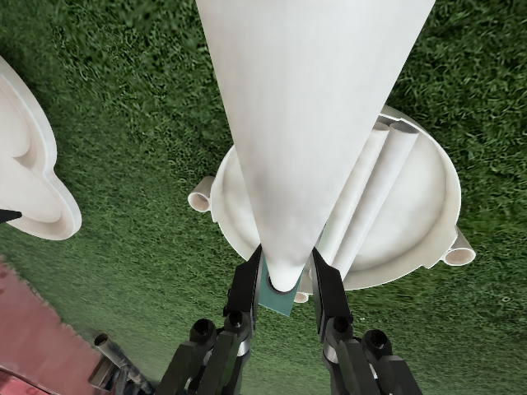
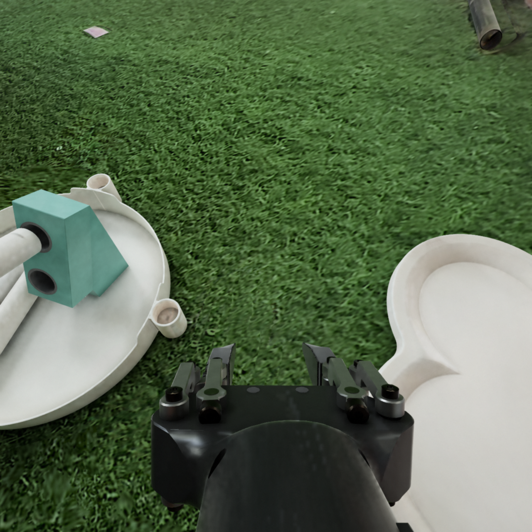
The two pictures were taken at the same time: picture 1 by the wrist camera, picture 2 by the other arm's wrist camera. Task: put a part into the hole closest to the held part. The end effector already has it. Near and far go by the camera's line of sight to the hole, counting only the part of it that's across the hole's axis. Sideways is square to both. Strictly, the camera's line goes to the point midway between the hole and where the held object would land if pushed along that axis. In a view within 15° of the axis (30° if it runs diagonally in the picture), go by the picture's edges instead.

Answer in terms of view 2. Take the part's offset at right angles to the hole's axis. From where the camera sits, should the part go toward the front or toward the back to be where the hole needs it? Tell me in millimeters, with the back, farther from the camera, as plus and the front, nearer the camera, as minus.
-2 mm

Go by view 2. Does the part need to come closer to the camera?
Yes.
